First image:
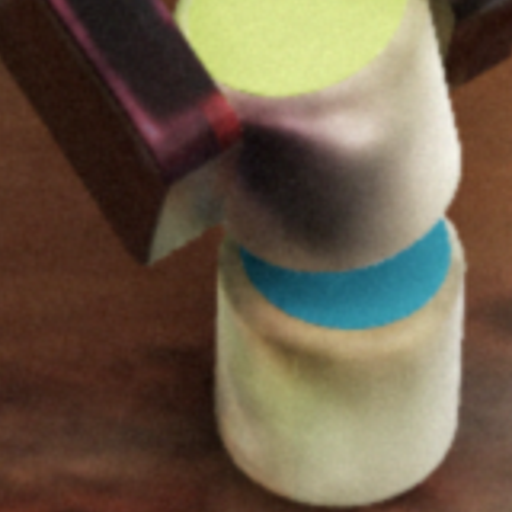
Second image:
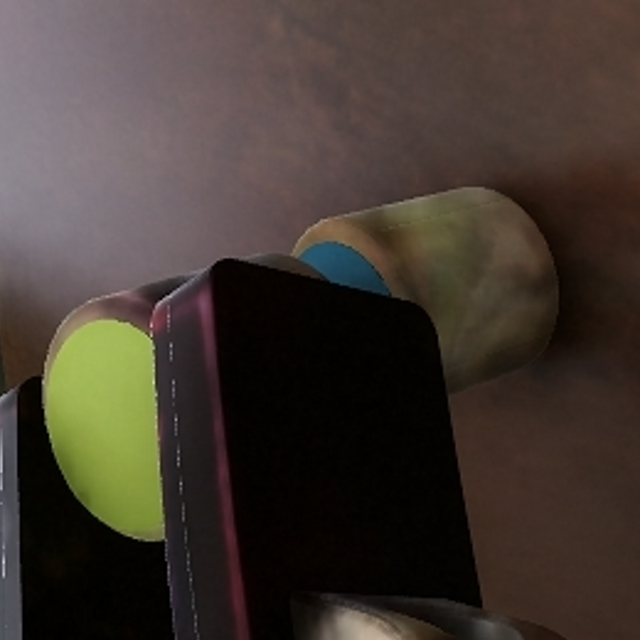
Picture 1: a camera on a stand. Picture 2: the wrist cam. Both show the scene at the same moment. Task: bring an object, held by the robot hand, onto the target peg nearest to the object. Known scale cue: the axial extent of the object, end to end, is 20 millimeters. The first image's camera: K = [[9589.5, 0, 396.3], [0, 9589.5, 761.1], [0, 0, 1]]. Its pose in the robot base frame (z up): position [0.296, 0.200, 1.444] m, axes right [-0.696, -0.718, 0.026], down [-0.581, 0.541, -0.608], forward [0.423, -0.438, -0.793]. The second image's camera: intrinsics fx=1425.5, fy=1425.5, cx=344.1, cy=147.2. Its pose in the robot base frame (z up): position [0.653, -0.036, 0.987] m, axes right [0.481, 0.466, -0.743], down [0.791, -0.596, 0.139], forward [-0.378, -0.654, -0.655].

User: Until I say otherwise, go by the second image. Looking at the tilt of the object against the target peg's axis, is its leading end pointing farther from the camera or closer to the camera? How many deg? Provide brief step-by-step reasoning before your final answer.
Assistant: If it were straight, the object would be seen about 53° from end-on
It's seen about 44° from end-on
Its rear end leans 53 - 44 = 9° closer to the camera, so its leading end points farther from the camera
So: Farther, 9°
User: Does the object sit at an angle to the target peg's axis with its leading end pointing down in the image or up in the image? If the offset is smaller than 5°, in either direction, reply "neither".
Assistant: neither
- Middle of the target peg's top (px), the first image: (341, 255)
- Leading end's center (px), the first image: (337, 179)
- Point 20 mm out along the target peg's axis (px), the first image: (347, 74)
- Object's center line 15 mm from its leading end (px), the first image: (306, 48)
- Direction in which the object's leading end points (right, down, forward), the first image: [0.14, 0.58, 0.80]
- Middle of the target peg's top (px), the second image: (342, 321)
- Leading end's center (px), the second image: (288, 358)
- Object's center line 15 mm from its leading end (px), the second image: (160, 406)
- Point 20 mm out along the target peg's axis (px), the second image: (151, 377)
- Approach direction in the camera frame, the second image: [0.74, -0.14, 0.66]
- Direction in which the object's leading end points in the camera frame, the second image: [0.62, -0.13, 0.77]
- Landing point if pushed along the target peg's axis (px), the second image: (346, 340)
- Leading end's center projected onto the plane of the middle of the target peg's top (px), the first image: (335, 238)
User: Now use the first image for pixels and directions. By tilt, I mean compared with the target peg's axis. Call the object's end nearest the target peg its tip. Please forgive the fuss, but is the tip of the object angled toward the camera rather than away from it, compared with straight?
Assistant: No
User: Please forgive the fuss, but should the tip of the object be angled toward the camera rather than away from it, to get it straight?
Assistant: Yes
